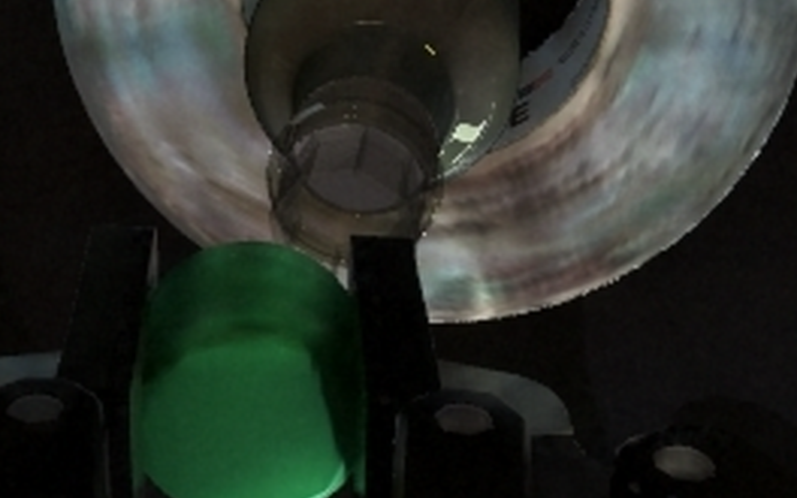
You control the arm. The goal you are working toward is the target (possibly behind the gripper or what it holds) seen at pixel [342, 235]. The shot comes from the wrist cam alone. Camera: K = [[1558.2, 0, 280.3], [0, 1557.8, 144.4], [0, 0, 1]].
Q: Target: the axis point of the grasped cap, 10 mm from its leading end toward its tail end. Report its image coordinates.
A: (249, 384)

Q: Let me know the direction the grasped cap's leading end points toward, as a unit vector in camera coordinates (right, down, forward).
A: [-0.01, -0.42, 0.91]

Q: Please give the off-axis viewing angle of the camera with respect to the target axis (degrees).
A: 27 degrees

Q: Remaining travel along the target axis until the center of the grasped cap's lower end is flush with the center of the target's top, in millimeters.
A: 34.0 mm

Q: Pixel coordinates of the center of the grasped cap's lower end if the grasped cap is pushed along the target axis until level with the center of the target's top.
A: (289, 211)

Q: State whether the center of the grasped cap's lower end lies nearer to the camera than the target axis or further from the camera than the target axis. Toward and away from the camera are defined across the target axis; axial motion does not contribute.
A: nearer

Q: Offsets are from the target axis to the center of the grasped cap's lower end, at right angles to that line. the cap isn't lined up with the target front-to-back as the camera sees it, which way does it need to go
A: back, away from the camera

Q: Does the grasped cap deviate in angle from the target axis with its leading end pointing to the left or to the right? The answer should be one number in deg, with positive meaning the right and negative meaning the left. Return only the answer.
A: -9

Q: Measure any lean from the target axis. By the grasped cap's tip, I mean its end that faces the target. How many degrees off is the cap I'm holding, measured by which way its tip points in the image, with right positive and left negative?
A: -9°

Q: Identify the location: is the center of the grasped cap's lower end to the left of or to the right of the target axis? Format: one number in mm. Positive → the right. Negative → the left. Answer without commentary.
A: -7.8
